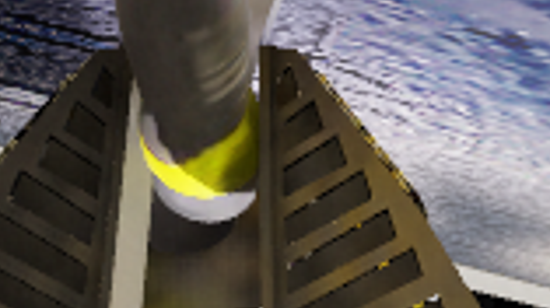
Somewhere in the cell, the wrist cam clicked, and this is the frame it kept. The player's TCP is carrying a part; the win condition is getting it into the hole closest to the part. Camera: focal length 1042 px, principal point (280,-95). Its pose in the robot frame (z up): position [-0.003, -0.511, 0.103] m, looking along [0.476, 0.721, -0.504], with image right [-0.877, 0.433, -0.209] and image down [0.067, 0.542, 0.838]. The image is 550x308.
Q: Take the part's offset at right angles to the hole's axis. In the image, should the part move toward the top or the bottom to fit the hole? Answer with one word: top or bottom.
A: bottom
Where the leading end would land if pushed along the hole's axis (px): (206,173)
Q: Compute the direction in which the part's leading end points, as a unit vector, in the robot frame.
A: [0.46, 0.89, 0.01]
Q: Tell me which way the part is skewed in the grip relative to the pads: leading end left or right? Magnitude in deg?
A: Left, 1°
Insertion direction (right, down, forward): [-0.11, 0.49, 0.86]
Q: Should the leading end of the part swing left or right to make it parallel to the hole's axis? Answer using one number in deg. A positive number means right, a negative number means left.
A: -5
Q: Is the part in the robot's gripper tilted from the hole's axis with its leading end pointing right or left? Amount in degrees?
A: Right, 5°
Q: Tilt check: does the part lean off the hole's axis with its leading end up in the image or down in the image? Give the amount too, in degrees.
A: Down, 1°
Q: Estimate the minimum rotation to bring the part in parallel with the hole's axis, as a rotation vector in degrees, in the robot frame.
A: [0, 0, -5]
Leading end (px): (206,171)
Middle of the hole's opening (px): (178,190)
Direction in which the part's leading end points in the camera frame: [-0.02, 0.52, 0.86]
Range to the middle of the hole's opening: 14.5 cm
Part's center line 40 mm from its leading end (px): (191,53)
